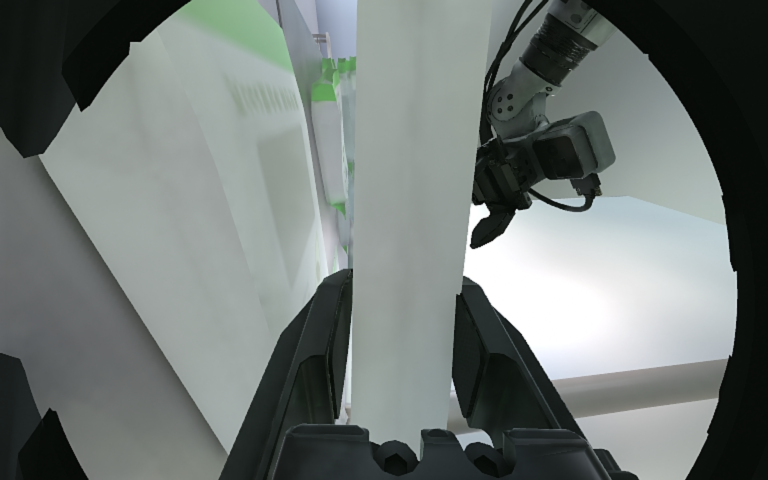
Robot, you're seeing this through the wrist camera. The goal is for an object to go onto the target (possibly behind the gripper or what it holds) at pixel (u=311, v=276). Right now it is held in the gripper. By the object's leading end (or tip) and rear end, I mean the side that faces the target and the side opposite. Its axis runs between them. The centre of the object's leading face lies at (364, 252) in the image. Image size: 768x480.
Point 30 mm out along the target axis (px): (362, 272)
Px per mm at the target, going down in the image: 1.7
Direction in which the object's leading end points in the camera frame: [-1.00, -0.04, -0.02]
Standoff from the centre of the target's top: 31.8 mm
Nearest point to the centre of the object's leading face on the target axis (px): (365, 272)
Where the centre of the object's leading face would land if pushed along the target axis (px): (305, 256)
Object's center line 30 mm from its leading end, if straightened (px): (417, 248)
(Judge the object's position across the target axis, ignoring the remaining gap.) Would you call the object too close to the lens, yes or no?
Yes
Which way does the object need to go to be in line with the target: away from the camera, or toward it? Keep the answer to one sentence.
It needs to go away from the camera.
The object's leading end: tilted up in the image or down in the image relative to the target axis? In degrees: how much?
Up, 6.4 deg
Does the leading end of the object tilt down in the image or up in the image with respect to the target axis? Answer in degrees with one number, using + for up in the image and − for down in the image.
+6.4
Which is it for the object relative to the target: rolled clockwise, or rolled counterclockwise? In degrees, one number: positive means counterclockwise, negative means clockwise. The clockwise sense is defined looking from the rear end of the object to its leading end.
-16.4
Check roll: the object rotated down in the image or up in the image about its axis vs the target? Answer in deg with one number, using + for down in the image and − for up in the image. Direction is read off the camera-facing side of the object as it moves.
-16.4
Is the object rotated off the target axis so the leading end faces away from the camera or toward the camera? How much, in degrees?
Away, 3.7 deg
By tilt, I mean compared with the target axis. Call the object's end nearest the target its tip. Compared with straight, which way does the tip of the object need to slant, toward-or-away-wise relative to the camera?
Toward the camera
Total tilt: 7.4 deg
